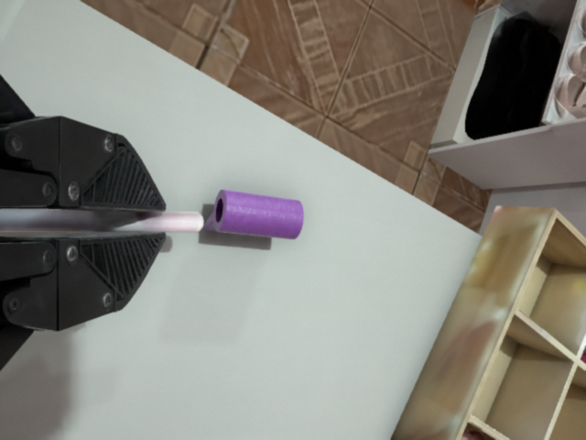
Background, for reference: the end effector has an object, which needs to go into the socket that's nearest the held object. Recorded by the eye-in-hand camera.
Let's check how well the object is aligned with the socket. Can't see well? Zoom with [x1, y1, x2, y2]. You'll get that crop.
[120, 160, 270, 310]
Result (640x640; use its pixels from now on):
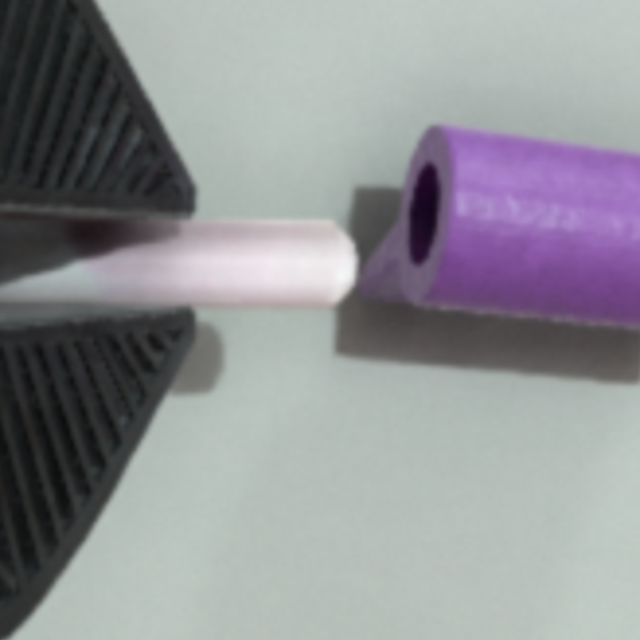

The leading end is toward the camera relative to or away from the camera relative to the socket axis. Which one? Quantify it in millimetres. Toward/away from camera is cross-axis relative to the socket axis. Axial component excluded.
Toward, 20 mm

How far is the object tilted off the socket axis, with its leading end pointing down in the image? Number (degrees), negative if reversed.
-6

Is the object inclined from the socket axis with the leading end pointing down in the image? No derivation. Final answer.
No

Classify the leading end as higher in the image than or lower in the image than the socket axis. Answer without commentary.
Lower
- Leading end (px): x=350, y=264
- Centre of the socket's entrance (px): x=423, y=214
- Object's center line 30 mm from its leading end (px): x=49, y=261
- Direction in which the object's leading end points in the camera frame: [0.90, 0.01, 0.43]
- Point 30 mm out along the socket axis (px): x=160, y=181
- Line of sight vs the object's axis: 76°
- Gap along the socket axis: 13 mm
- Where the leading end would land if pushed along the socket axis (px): x=469, y=278
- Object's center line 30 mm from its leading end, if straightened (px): x=50, y=231
